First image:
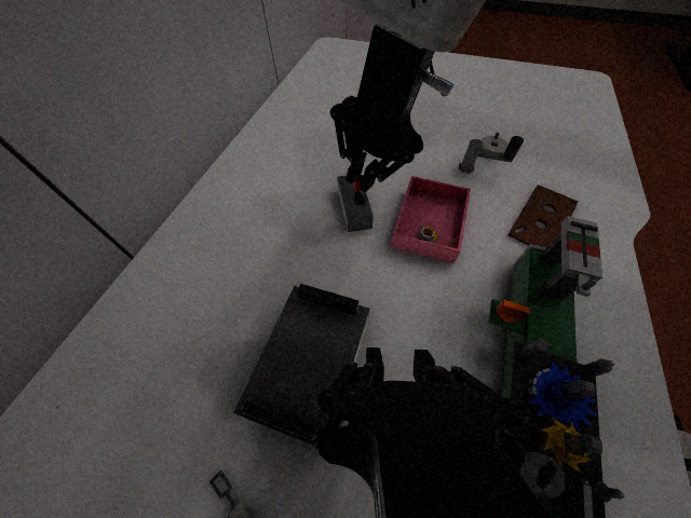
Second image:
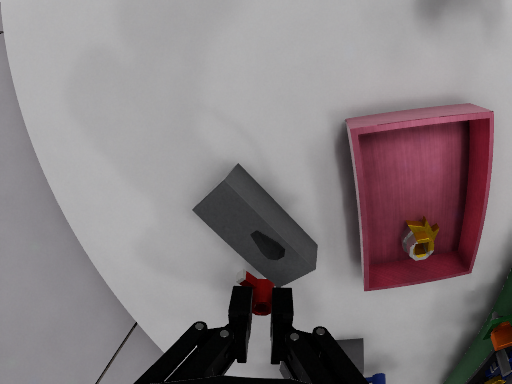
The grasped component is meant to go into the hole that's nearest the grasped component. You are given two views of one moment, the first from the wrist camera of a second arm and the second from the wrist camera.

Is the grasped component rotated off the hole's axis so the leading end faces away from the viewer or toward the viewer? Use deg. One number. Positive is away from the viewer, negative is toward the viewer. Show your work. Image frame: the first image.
If it were straight, the grasped component would be seen about 47° from end-on
It's seen about 42° from end-on
Its rear end leans 47 - 42 = 5° toward the viewer, so its leading end points away from the viewer
Answer: 5
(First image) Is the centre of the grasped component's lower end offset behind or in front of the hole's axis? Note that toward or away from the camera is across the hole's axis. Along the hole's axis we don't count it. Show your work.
The first image: leading end at (357, 183), hole at (358, 198)
The second image: leading end at (255, 281), hole at (267, 245)
Let g be the gap along the axis, d the offset away from the first image's camera, and s the offset to the right in the first image
s ≈ -2.1 mm
In the first image it looks 16.0 mm out along the axis: 0.7 g + 0.71 d = 16.0
In the second image it looks 19.1 mm out along the axis: 0.65 g - 0.54 d - 0.53 s = 19.1
Solving: g = 25.5 mm, d = -2.6 mm
Answer: in front
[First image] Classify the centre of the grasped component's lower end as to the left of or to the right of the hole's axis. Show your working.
Leading end at (357, 183), hole at (358, 198)
Gap along the axis ≈ 25.5 mm
Pushed straight in, it lands at (357, 199)
Its miss has a component of 1.7 px to the left
Scale that way ≈ 0.82 px/mm
Offset = 1.7 / 0.82 = 2.1 mm
Answer: left
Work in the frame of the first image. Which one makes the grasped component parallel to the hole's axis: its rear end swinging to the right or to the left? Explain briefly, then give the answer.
Leading end at (357, 183)
10 mm back along its center line: (358, 177)
If it were straight, that would be at (357, 177)
The difference has a component of 1.3 px to the right
At about 0.9 px/mm, that's 1.3 / 0.9 = 1.4 mm
Its rear end leans asin(1.4 / 10) = 8° that way, so its leading end points to the left
Answer: left
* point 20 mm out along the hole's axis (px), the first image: (359, 186)
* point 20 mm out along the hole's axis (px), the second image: (259, 269)
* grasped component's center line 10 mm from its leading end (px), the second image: (254, 297)
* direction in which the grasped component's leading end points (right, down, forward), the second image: [0.06, -0.47, 0.88]
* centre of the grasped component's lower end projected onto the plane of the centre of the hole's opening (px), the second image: (266, 249)
